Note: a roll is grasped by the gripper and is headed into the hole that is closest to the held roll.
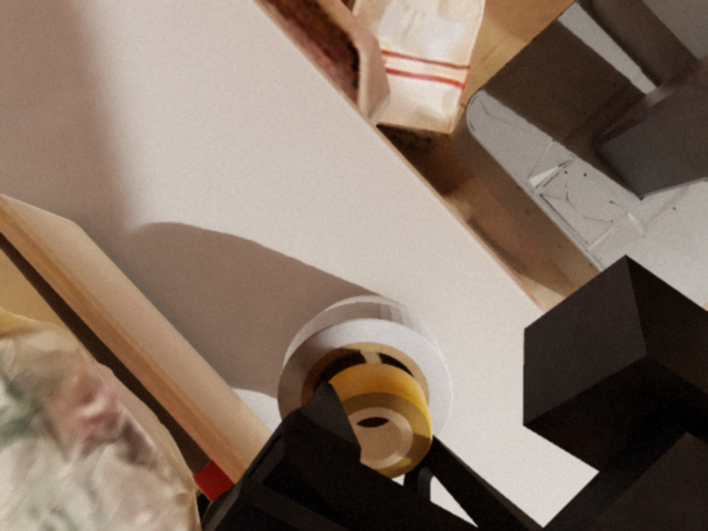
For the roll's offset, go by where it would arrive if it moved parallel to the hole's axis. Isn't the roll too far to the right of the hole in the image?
Yes

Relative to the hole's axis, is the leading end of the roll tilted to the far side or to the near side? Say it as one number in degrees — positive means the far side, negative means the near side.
-5

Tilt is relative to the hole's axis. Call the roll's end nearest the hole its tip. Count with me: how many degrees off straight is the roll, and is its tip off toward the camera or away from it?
5 degrees, toward the camera.

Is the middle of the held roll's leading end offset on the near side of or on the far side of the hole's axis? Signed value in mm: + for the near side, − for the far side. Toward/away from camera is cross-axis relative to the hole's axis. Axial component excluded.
0.0

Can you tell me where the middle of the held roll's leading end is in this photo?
[371, 407]

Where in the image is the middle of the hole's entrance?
[365, 400]

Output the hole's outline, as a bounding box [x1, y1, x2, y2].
[310, 351, 419, 446]

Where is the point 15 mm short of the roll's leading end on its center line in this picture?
[374, 432]

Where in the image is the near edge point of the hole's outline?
[361, 351]

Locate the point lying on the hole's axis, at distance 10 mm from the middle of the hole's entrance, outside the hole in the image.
[366, 414]

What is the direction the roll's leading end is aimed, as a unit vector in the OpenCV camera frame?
[-0.04, -0.39, 0.92]

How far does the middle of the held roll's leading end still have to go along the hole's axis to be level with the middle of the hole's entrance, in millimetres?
5.5 mm

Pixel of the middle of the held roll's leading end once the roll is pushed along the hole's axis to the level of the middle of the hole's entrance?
[370, 399]

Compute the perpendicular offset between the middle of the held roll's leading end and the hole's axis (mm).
2.2 mm
